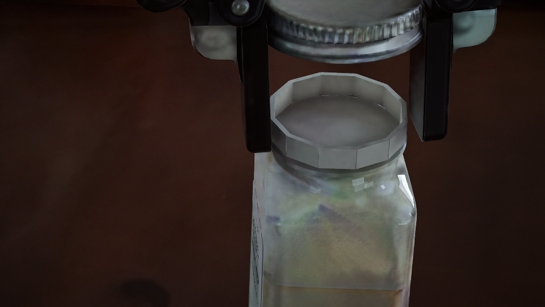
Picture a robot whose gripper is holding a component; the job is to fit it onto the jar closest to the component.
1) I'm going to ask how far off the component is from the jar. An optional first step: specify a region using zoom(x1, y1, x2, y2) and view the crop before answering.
zoom(220, 0, 500, 280)
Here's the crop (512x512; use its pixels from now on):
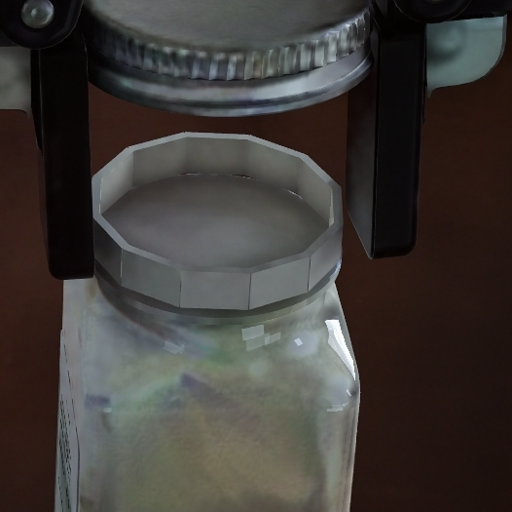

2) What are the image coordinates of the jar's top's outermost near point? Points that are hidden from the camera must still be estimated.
[212, 273]

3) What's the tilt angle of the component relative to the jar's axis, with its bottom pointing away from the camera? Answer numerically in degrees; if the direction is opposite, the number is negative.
-5

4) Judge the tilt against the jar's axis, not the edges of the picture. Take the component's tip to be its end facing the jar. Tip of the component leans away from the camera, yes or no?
No

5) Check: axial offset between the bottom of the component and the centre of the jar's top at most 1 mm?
no

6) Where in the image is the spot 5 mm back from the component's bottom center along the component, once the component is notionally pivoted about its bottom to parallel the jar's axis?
[224, 20]

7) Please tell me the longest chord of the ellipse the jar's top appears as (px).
255 px

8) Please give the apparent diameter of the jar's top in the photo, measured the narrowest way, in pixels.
140 px

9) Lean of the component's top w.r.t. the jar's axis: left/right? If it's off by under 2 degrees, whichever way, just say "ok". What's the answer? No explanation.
ok

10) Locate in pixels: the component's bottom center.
[222, 50]

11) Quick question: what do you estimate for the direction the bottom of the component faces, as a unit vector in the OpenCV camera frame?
[0.00, 0.87, 0.50]

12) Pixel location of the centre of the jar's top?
[216, 200]

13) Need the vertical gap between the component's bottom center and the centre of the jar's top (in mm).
25.9 mm

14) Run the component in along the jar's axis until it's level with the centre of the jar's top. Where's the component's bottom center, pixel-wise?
[214, 200]

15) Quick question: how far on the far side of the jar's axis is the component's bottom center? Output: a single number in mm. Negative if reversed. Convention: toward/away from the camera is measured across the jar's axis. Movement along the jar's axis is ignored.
-0.2
